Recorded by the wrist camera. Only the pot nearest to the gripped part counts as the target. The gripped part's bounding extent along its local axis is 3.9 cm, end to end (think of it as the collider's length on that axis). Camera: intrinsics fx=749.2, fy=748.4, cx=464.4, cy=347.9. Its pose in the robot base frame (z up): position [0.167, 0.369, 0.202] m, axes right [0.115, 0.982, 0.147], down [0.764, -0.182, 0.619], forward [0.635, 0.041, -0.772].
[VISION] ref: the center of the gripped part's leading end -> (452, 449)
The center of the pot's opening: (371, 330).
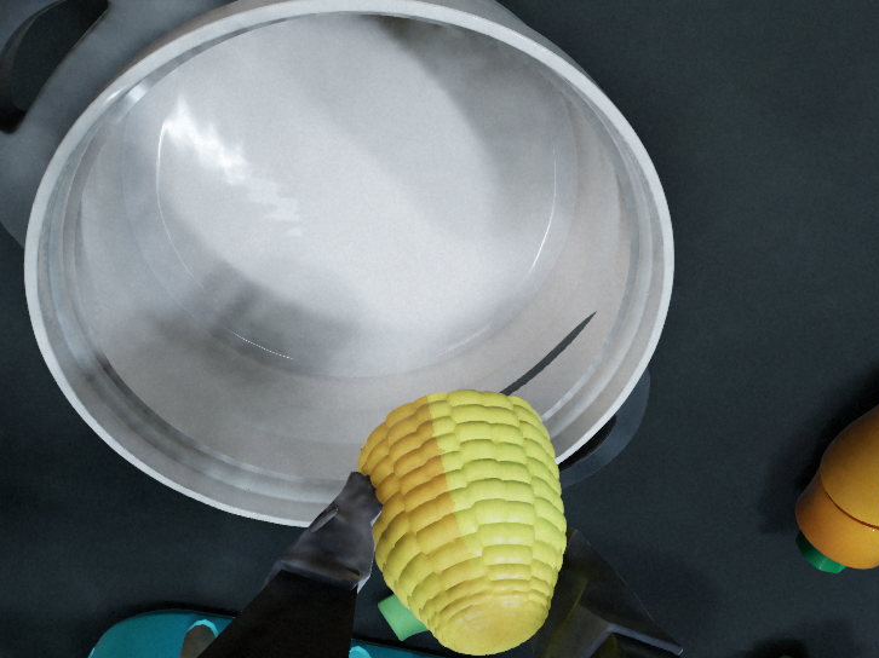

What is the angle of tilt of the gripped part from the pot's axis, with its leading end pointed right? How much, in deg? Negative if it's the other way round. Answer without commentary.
-2
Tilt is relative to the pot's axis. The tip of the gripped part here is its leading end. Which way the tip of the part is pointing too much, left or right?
It points too much to the left.
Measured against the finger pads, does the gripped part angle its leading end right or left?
Left
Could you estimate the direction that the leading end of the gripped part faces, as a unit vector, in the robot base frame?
[-0.09, -0.03, -1.00]
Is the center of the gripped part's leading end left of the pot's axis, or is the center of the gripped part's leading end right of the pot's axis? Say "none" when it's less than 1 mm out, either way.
Right
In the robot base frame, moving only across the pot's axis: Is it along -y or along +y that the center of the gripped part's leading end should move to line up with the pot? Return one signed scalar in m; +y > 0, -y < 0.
-0.0107
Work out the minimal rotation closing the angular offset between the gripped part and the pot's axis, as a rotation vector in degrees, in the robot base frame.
[2, -5, 0]
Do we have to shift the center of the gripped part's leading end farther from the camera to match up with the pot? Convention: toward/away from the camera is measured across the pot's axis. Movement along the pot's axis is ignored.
No
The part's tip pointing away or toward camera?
toward
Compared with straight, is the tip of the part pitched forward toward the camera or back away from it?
The tip is pitched forward toward the camera.
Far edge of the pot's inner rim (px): (405, 519)
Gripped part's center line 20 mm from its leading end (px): (472, 538)
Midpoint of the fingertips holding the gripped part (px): (464, 508)
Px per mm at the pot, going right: 5.4
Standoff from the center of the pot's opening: 0.0128 m
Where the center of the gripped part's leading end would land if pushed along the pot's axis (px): (443, 404)
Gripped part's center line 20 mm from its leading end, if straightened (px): (467, 533)
